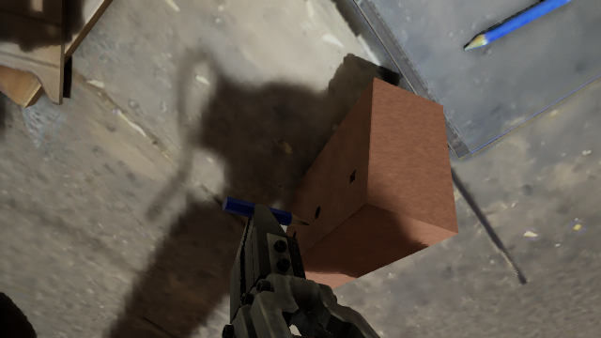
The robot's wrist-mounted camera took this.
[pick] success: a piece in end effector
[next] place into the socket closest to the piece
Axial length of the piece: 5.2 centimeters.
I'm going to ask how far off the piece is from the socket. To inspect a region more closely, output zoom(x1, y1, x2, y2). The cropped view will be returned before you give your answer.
zoom(240, 170, 340, 270)
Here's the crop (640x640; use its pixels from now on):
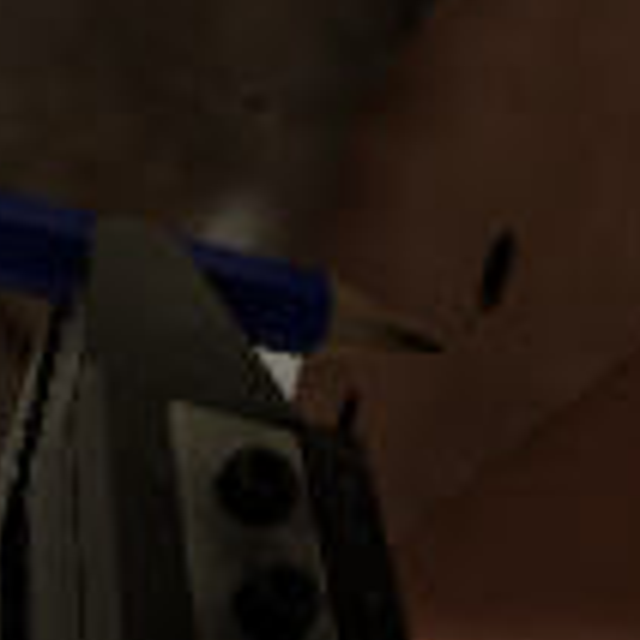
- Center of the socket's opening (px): (495, 272)
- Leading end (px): (440, 346)
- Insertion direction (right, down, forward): [0.93, 0.31, 0.18]
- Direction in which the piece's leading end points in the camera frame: [0.85, 0.28, 0.43]

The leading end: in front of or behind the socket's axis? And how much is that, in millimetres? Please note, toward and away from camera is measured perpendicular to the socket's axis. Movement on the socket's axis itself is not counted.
Behind, 2.3 mm

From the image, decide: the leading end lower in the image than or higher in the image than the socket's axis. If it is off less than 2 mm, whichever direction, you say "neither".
Lower

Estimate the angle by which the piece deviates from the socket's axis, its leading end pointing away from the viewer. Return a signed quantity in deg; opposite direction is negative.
15.1

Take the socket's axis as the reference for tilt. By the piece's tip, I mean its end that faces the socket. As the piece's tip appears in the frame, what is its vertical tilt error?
Tip tilted up
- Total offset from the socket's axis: 8.3 mm
